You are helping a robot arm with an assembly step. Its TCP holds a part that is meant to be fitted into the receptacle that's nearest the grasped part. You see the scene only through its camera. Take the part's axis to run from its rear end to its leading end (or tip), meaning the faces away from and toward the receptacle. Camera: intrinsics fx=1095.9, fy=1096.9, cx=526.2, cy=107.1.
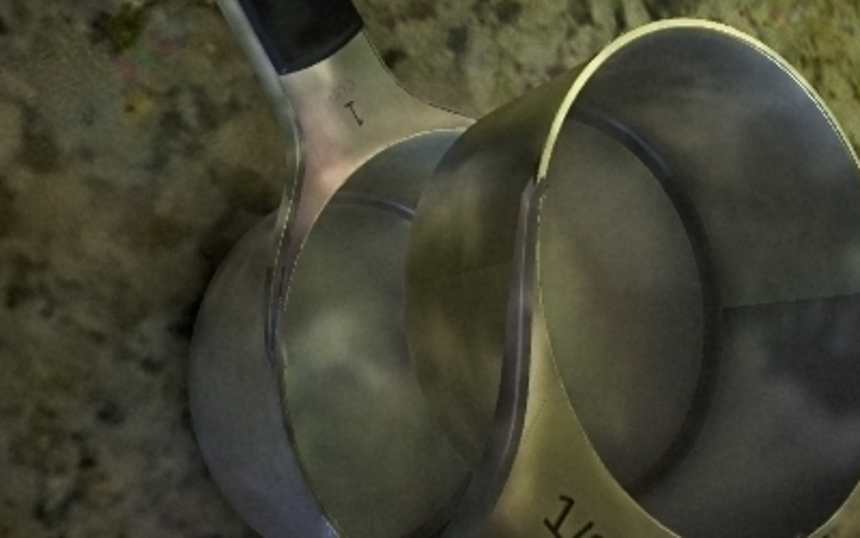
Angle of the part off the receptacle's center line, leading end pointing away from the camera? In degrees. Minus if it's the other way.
1
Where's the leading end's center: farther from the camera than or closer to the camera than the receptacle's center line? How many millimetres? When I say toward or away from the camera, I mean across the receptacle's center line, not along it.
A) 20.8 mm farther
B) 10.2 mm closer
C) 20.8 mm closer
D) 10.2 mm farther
B
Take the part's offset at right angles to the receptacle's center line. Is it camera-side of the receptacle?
Yes.
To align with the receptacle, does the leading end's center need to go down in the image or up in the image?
down
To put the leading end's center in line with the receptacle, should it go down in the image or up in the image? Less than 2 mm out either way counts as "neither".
down
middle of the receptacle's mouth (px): [488, 350]
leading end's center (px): [571, 301]
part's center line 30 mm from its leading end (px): [714, 279]
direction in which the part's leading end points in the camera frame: [-0.62, 0.23, 0.75]
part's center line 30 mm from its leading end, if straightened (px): [717, 274]
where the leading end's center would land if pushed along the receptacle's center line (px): [439, 325]
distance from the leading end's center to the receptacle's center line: 11.8 mm
